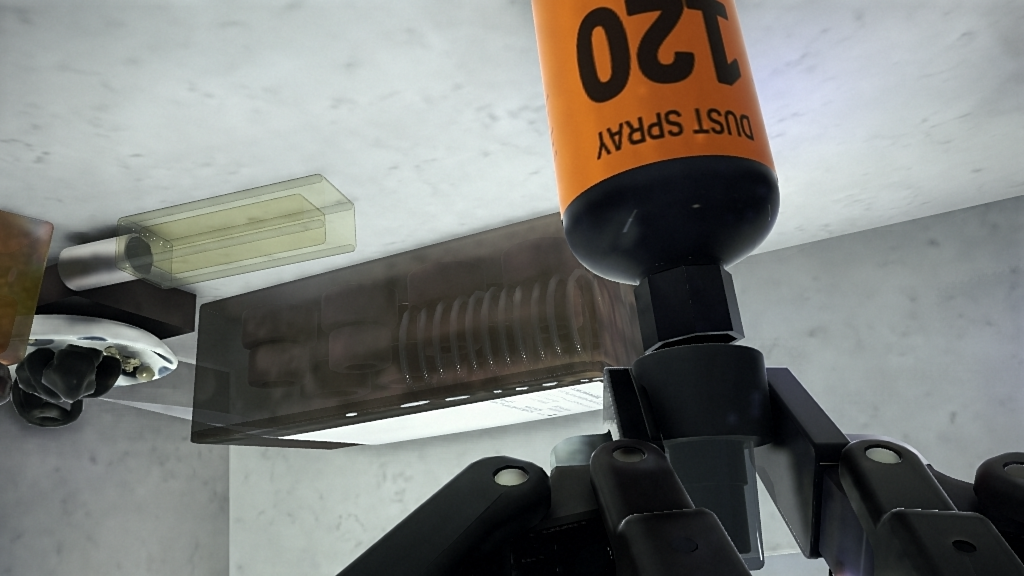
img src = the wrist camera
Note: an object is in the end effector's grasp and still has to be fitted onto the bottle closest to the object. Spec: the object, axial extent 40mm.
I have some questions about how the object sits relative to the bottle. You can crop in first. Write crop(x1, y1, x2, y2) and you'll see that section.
crop(540, 250, 860, 570)
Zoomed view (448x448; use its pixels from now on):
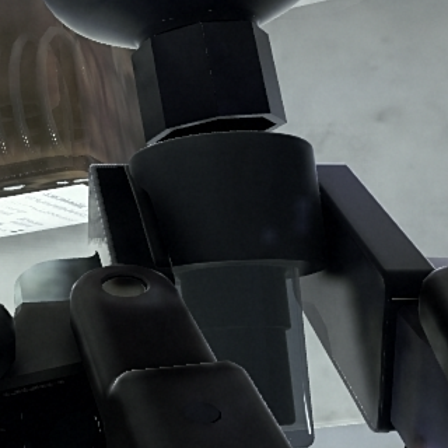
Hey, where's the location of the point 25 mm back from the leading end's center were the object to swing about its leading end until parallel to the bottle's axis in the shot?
[253, 330]
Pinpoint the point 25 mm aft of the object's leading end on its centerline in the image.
[238, 331]
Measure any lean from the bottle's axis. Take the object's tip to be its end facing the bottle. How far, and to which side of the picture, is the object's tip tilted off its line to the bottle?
5° to the right
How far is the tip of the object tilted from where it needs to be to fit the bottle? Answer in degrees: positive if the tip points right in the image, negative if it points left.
+5°
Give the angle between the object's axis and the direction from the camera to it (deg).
76°
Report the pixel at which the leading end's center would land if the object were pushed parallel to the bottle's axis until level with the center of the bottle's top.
[214, 126]
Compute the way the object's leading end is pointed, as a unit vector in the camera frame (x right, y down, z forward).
[-0.02, -0.94, 0.34]
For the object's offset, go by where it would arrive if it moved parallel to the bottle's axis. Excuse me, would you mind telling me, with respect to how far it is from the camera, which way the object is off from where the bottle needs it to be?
Too near the camera
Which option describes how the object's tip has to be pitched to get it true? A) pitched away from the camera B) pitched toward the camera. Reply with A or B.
B
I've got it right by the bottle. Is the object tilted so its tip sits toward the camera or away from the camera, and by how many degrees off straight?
Tip away from the camera, 2°
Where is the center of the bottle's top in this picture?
[214, 133]
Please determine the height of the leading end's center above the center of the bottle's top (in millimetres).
4.1 mm
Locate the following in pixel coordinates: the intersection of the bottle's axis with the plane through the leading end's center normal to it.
[219, 159]
